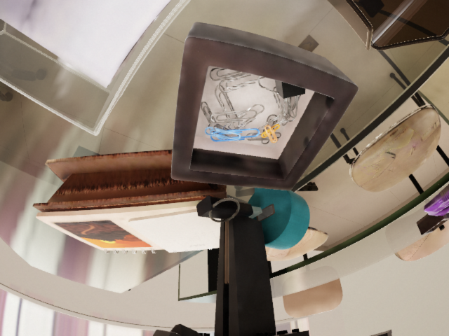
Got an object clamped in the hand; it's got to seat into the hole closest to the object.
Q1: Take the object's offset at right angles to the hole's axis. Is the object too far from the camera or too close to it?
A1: Too far from the camera, by 2.9 mm.

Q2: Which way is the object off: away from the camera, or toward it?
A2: away

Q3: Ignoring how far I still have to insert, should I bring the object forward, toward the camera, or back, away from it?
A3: I should bring it forward.

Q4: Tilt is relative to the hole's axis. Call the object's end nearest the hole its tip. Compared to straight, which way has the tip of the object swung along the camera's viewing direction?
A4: Away from the camera

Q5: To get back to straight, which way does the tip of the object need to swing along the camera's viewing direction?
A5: Toward the camera

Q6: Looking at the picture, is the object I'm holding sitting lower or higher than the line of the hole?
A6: lower

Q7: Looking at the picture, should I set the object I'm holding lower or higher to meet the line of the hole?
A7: higher

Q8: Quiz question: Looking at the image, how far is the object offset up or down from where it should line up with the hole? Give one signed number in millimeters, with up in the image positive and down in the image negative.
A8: -2.8 mm

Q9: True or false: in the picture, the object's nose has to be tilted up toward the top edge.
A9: False

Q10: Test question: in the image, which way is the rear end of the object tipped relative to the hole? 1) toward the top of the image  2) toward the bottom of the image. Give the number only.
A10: 2
